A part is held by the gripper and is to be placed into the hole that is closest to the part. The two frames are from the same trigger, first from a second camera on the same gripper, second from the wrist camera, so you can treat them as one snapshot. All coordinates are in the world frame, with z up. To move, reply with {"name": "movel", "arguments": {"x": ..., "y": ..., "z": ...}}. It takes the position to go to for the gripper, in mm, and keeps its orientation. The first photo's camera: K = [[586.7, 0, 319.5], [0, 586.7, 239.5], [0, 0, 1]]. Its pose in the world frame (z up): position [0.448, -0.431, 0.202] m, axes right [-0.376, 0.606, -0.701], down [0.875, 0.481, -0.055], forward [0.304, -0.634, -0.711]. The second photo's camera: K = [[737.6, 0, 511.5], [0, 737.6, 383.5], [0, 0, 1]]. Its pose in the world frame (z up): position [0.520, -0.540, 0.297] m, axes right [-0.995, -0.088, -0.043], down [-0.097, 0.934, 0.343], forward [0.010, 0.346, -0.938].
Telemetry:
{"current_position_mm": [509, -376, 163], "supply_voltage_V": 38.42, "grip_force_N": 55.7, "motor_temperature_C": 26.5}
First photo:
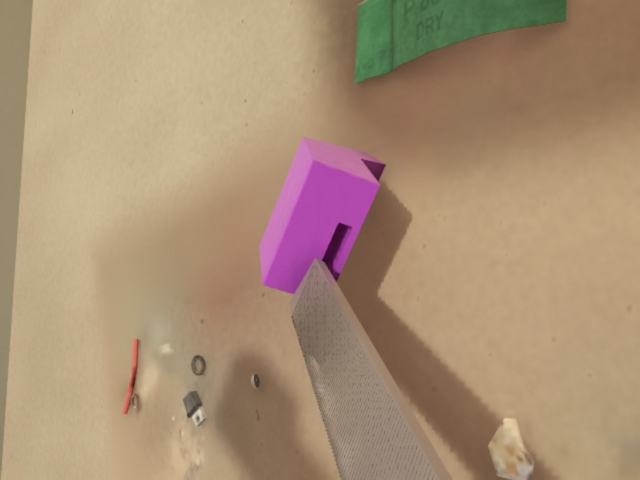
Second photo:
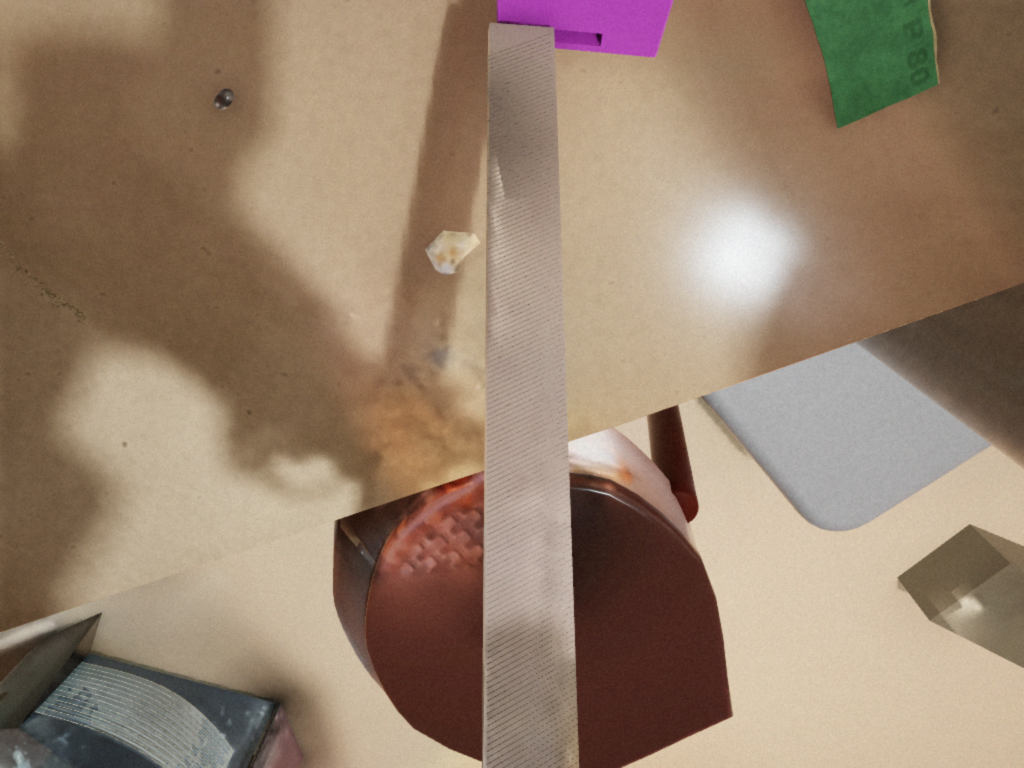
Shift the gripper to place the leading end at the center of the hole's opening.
{"name": "movel", "arguments": {"x": 495, "y": -375, "z": 157}}
